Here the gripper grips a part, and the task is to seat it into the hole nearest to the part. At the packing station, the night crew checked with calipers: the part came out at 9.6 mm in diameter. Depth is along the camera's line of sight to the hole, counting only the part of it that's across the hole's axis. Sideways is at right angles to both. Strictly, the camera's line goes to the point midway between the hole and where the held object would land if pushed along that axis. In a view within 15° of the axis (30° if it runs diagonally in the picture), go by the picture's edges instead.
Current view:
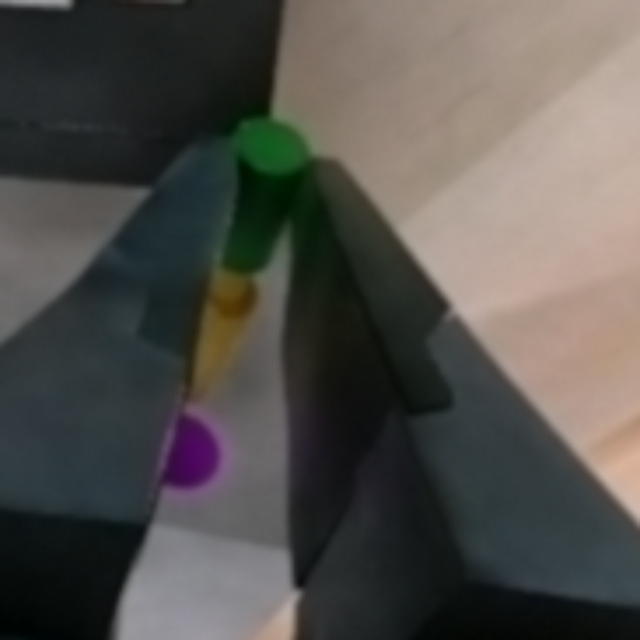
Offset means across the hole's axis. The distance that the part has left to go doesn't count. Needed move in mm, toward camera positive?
9.1 mm
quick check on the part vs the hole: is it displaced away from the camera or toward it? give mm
away from the camera, 9.1 mm
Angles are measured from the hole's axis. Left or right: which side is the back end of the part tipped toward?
Left
